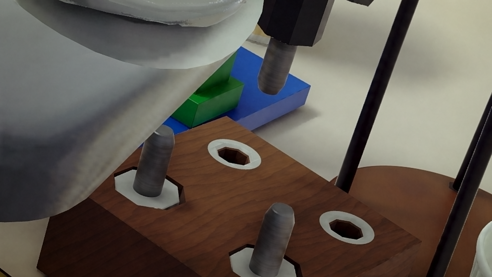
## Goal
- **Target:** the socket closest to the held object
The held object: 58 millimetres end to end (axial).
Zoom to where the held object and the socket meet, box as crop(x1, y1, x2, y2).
crop(130, 0, 390, 260)
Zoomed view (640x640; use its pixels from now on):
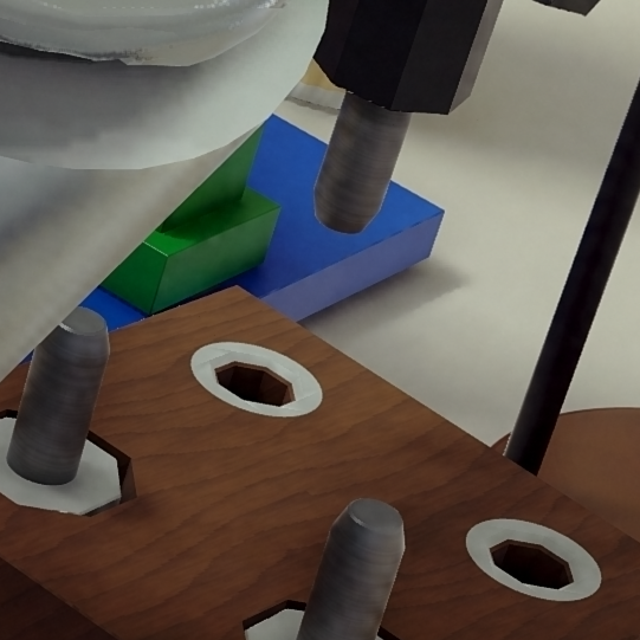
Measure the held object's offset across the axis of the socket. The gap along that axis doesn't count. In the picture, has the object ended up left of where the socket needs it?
No
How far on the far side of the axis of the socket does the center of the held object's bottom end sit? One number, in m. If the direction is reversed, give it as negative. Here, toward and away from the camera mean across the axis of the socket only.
-0.0034
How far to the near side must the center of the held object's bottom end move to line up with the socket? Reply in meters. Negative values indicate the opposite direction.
-0.0034
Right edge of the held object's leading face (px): x=366, y=231
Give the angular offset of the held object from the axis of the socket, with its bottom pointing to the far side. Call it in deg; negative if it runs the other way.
0
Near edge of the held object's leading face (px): x=335, y=234
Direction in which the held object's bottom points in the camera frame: [-0.28, 0.84, 0.46]
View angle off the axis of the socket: 62 degrees
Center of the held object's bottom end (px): x=338, y=222
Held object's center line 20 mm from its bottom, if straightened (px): x=378, y=100
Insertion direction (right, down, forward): [-0.27, 0.84, 0.46]
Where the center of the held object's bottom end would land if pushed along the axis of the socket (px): x=281, y=398
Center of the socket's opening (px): x=256, y=379
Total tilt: 1 degree
